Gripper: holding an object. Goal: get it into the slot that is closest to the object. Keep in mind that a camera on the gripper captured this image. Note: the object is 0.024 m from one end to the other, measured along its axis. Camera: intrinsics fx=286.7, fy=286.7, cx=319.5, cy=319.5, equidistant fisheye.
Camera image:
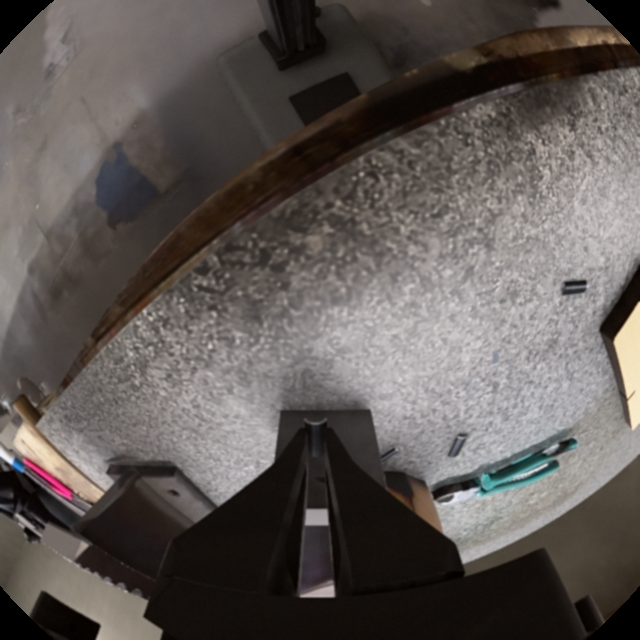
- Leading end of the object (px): [316, 454]
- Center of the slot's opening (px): [325, 480]
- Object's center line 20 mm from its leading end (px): [315, 427]
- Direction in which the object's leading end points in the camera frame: [0.01, 0.86, 0.51]
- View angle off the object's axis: 32°
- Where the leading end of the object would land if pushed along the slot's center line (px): [316, 476]
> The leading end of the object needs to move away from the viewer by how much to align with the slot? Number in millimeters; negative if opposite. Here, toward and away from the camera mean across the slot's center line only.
-2
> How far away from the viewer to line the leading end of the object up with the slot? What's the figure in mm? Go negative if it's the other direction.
-2
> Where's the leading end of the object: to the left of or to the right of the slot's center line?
Left
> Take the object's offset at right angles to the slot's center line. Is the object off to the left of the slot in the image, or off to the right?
It's off to the left.
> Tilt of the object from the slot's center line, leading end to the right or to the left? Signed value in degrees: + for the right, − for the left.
1
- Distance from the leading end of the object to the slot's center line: 5 mm
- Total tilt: 4°
